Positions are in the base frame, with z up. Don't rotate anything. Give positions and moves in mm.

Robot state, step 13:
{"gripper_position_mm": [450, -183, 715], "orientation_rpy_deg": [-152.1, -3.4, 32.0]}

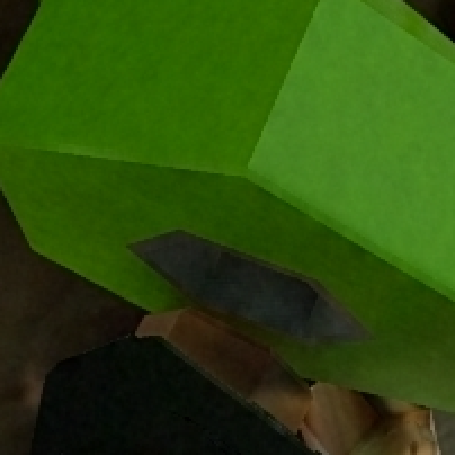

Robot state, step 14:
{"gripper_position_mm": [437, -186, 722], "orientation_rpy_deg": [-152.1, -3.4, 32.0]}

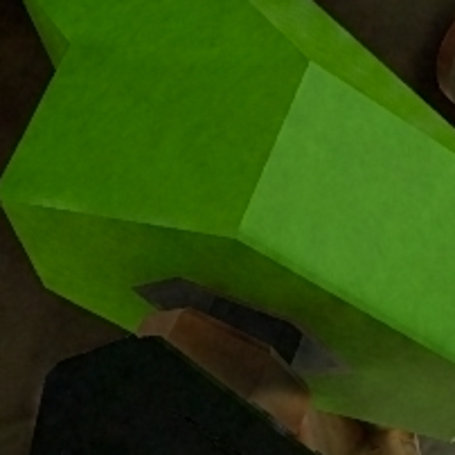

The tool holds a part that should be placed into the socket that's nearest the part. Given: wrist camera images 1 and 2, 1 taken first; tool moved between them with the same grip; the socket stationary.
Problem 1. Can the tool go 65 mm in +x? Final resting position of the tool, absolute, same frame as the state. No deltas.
[502, -186, 722]
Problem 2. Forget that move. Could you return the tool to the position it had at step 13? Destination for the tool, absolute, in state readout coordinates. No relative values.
[450, -183, 715]
